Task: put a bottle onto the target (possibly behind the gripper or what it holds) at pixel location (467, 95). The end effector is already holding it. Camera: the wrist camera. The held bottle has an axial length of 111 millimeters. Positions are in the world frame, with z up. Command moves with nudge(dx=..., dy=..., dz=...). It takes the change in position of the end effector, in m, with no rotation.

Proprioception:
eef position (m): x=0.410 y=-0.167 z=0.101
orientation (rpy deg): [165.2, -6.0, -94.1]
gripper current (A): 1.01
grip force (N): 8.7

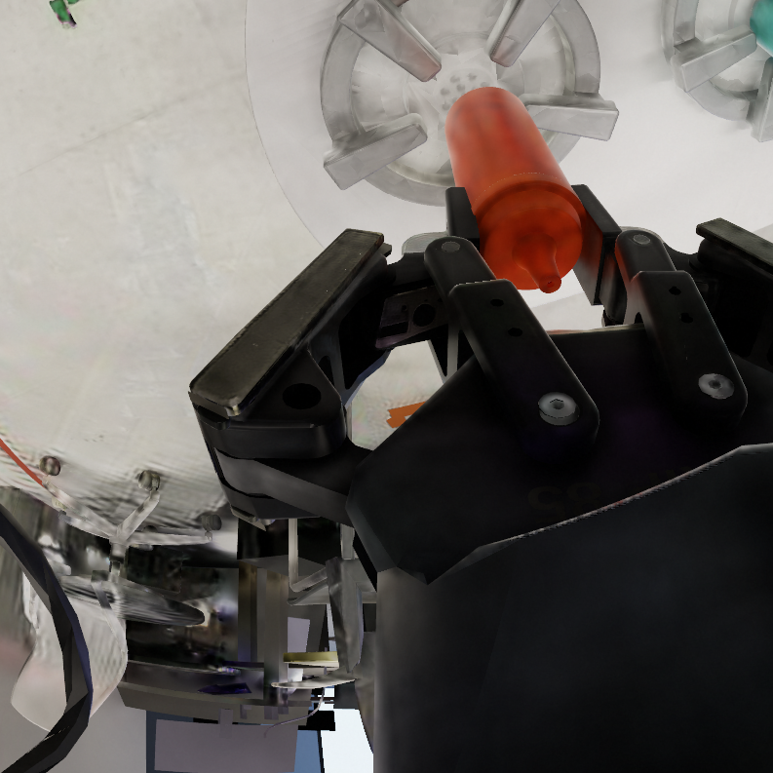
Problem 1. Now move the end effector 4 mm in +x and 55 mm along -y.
nudge(dx=0.004, dy=-0.055, dz=0.000)
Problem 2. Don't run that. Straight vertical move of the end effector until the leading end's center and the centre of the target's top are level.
nudge(dx=0.000, dy=0.000, dz=-0.024)
